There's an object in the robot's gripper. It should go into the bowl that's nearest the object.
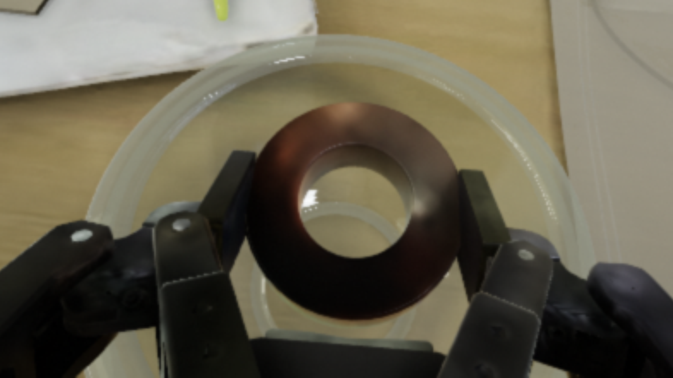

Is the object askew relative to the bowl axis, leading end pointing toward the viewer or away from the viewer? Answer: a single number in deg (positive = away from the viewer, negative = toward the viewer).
6.2
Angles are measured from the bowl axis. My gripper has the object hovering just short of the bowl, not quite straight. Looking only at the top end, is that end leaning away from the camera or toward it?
Toward the camera.
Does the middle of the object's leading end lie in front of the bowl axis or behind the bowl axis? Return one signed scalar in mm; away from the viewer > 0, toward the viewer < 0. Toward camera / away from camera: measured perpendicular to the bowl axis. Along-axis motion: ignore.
-6.2
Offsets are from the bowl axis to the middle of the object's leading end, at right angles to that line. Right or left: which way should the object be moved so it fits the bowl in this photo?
left
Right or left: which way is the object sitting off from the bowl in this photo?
right
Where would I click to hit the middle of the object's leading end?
[353, 216]
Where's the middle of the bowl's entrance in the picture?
[348, 214]
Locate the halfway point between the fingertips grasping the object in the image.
[355, 182]
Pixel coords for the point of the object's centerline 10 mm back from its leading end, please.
[354, 206]
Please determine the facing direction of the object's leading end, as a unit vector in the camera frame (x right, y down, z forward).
[-0.06, 0.55, 0.83]
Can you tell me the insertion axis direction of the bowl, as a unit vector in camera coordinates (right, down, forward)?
[-0.10, 0.63, 0.77]
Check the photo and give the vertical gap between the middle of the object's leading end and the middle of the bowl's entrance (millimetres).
13.3
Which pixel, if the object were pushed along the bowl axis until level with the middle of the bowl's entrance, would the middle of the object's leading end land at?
[349, 232]
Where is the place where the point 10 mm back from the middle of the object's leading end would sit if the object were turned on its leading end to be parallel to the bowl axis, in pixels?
[356, 203]
